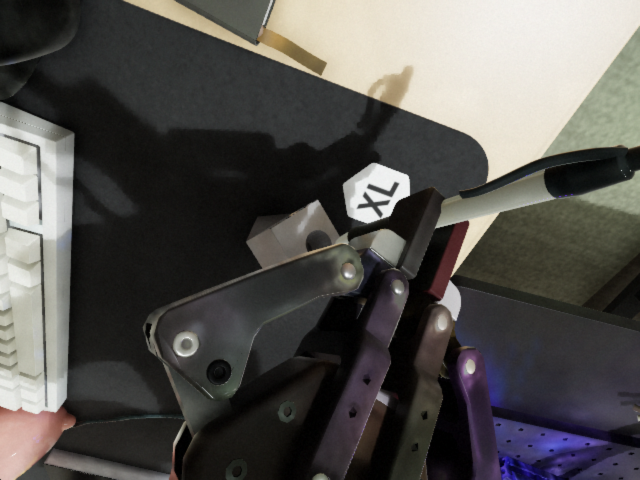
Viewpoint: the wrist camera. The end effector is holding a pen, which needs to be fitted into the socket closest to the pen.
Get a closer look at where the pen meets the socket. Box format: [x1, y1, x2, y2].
[280, 200, 380, 300]
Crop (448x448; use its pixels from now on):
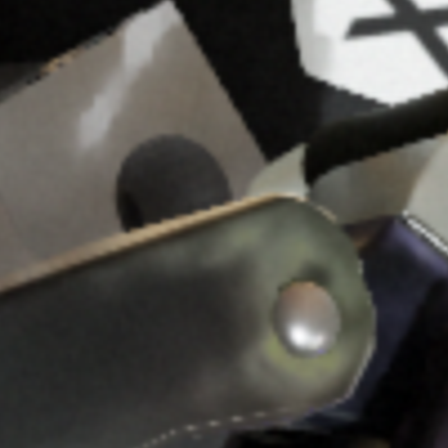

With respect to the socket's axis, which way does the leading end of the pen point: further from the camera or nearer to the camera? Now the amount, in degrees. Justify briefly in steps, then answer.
Leading end at [260, 192]
10 mm back along its center line: [304, 179]
If it were straight, that would be at [305, 177]
The difference has a component of 1.6 px nearer to the camera
At about 6.66 px/mm, that's 1.6 / 6.66 = 0.2 mm
Its tail end leans asin(0.2 / 10) = 1° that way, so its leading end points further from the camera
Answer: further, 1°

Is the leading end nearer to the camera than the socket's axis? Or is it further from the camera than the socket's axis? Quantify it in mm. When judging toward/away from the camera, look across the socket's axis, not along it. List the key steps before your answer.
Leading end at [260, 192], socket at [175, 201]
Gap along the axis ≈ 1.9 mm
Pushed straight in, it lands at [251, 195]
Its miss has a component of 74.3 px further from the camera
Scale that way ≈ 6.68 px/mm
Offset = 74.3 / 6.68 = 11.1 mm
Answer: further, 11.1 mm
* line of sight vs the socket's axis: 32°
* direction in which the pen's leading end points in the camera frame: [-0.49, 0.16, 0.85]
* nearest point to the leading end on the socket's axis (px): [183, 198]
